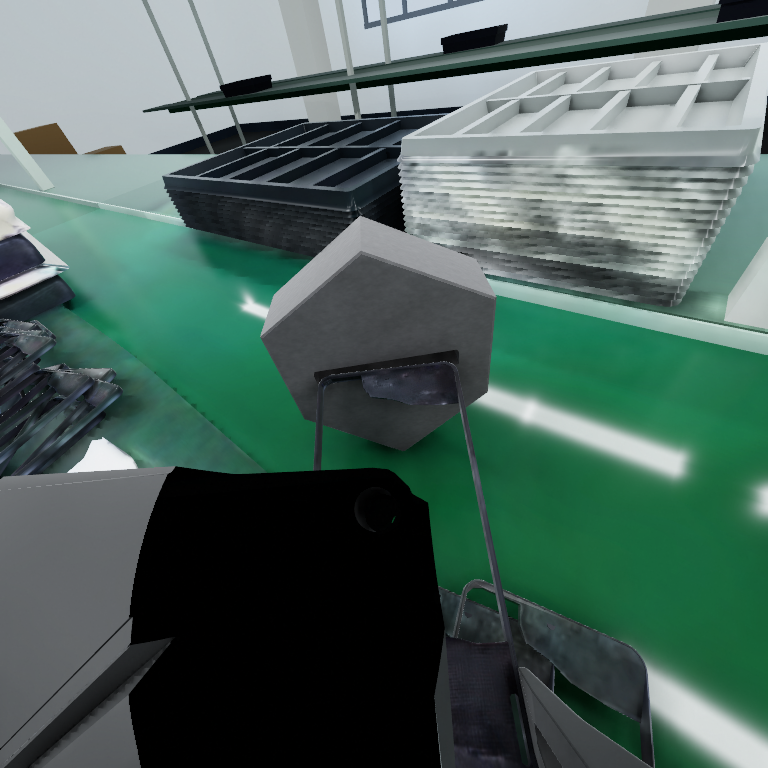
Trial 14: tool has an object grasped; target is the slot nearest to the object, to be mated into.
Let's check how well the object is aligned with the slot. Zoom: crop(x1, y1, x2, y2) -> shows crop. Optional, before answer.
crop(200, 290, 470, 560)
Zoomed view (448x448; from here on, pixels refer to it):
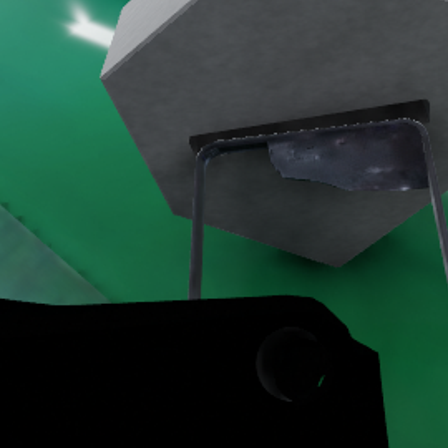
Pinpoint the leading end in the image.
[309, 133]
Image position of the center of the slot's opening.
[308, 129]
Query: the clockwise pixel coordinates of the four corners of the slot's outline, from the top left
[186, 136], [429, 98], [429, 122], [196, 158]
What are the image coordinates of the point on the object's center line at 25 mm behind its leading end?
[314, 198]
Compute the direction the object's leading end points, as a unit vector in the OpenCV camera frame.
[-0.06, -0.85, 0.52]
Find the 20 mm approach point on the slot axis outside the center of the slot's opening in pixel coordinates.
[312, 172]
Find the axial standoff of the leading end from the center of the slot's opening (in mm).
1.6 mm
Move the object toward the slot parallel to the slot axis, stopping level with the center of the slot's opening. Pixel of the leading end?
[309, 130]
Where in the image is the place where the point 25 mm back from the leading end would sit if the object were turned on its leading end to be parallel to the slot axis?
[314, 188]
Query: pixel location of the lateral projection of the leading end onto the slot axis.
[308, 132]
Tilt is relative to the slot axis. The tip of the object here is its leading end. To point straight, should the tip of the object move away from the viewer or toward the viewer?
away
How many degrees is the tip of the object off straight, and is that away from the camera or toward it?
13°, toward the camera
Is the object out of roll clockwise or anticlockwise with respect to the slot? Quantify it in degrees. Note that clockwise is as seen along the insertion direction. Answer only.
clockwise, 1°
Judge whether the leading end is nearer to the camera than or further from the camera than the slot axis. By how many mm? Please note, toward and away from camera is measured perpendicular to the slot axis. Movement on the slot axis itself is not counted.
further, 0.3 mm
